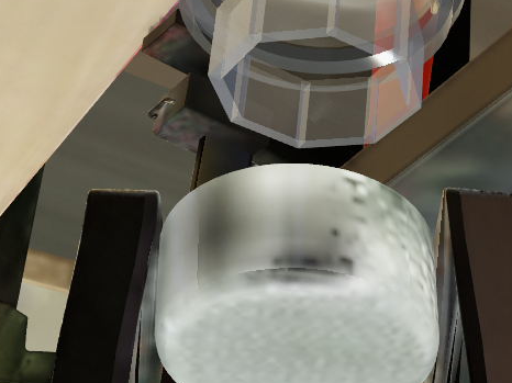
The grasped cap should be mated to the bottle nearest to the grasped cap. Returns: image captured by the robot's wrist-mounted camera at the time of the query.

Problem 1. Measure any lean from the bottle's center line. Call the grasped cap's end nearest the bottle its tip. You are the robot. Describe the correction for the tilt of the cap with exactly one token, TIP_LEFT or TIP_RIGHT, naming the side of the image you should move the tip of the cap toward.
TIP_RIGHT
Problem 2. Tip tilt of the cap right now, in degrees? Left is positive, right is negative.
+4°
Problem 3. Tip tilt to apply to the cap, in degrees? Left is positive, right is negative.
-4°
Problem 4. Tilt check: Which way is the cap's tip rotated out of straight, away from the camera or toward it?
The tip is rotated 8° away from the camera.
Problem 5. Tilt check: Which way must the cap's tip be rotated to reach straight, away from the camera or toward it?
The tip must be rotated 8° toward the camera.
